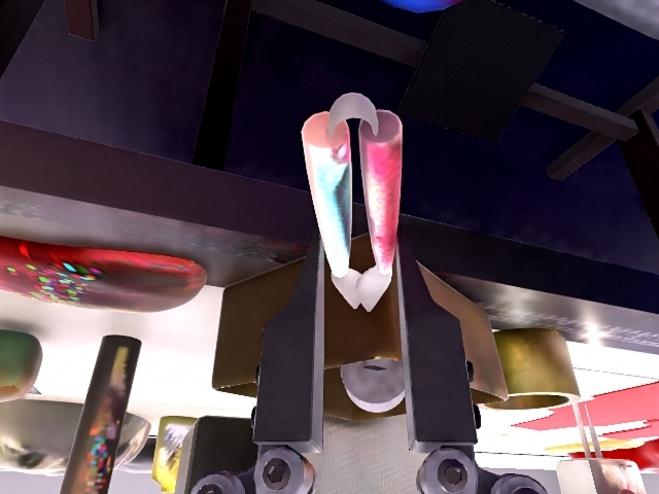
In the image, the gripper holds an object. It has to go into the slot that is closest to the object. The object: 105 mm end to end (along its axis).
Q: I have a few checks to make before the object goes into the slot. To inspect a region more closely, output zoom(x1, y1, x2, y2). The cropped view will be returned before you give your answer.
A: zoom(300, 230, 460, 390)
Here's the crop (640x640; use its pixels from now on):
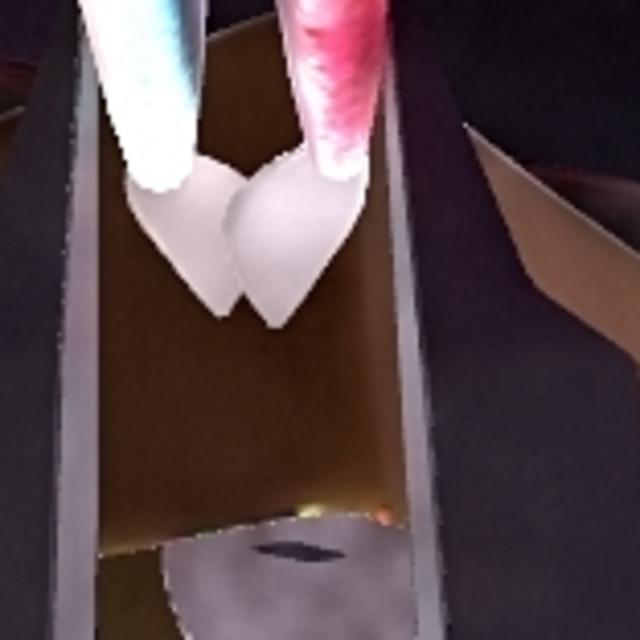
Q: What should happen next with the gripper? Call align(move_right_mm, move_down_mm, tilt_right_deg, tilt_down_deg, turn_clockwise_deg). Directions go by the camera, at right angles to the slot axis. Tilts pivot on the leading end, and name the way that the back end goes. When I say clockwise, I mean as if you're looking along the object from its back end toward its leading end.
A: align(2.4, -0.5, -1, 1, 0)
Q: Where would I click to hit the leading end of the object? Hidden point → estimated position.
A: (248,321)
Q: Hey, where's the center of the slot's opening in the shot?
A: (299,551)
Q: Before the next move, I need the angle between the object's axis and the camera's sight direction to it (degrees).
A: 23°
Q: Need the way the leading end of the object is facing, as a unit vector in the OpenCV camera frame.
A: [0.09, 0.51, 0.85]
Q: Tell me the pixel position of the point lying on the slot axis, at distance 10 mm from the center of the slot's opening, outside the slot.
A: (297,533)
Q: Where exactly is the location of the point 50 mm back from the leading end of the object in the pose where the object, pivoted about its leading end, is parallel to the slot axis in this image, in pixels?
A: (212,75)
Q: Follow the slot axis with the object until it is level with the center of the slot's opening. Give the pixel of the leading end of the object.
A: (283,555)
